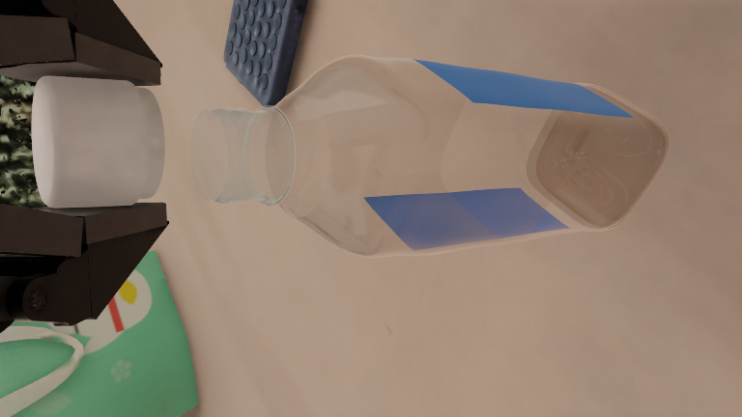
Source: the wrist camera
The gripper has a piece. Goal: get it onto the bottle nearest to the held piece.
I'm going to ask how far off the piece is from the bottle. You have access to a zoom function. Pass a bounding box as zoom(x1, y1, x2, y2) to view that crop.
zoom(40, 0, 330, 290)
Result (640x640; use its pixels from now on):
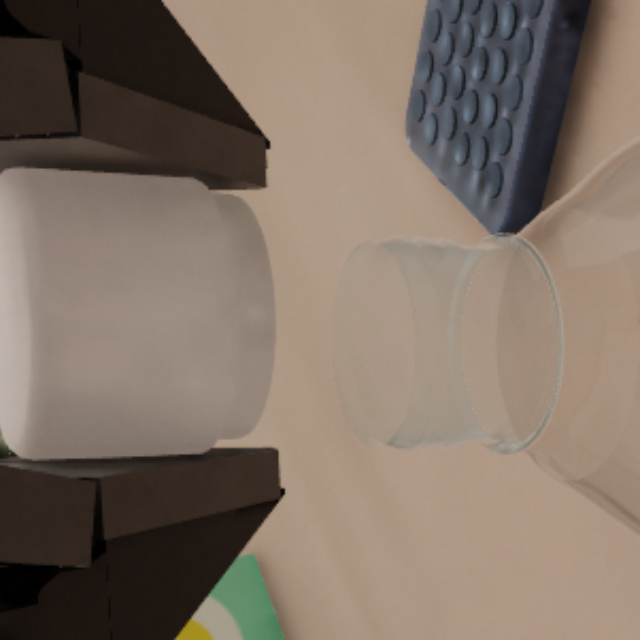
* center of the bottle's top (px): (386, 344)
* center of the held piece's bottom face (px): (235, 317)
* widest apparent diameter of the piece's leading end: 244 px
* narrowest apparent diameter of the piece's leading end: 77 px
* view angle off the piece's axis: 73 deg
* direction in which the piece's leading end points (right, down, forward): [0.78, -0.06, 0.62]
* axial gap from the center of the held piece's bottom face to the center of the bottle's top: 16.2 mm
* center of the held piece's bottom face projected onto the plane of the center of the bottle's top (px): (364, 319)
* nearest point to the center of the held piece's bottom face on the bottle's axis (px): (255, 345)

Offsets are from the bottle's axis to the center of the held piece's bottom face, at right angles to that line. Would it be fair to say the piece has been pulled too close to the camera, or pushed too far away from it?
pushed

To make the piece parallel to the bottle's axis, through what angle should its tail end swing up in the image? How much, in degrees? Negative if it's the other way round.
0

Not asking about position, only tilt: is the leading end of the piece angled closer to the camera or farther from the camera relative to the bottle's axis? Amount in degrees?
1 deg closer
